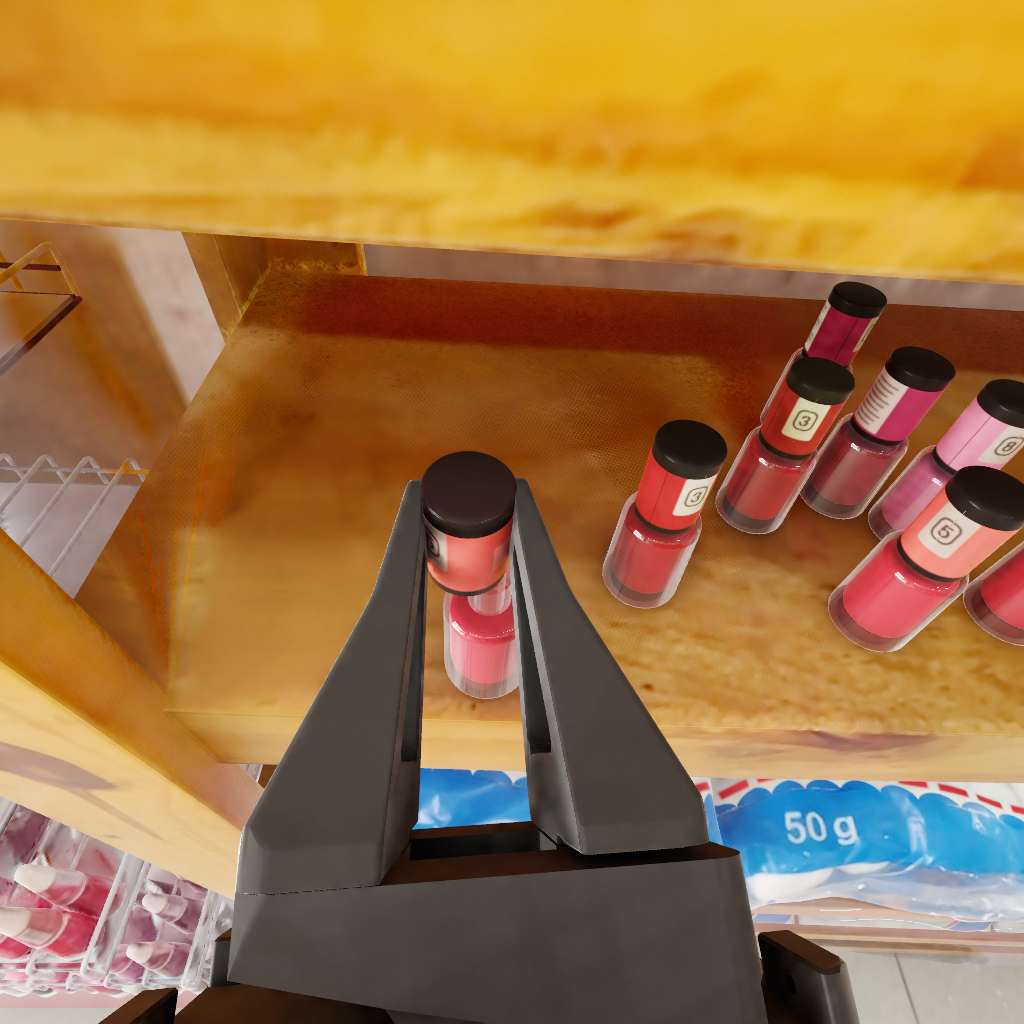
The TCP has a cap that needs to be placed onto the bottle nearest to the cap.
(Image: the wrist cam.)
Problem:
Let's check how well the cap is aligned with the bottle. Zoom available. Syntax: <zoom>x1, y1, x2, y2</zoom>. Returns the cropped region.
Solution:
<zoom>390, 440, 590, 640</zoom>
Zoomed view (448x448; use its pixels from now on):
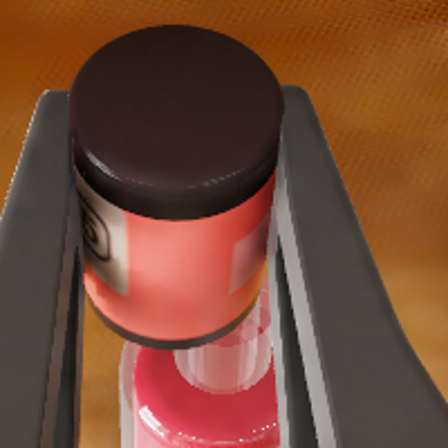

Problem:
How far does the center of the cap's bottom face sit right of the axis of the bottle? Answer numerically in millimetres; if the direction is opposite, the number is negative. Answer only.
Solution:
-6

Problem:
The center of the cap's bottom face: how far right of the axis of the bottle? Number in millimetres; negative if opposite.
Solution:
-6

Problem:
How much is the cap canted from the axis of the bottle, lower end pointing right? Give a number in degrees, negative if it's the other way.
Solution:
-1

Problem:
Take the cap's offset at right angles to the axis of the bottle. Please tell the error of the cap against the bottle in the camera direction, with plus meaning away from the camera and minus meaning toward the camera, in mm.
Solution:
-2 mm

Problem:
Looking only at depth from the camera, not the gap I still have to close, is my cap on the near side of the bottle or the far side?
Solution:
It's on the near side.

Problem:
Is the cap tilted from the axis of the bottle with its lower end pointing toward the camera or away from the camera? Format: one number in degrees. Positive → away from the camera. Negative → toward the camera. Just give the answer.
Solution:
4

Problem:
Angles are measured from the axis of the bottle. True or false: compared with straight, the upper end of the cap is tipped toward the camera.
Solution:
True
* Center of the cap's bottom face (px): (172, 270)
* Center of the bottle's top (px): (224, 302)
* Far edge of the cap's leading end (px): (175, 197)
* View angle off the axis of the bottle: 35 degrees
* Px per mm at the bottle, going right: 7.9
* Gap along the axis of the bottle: 10 mm
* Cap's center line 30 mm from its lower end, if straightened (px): (170, 97)
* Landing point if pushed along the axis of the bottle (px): (173, 316)
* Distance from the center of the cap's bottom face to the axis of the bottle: 7 mm
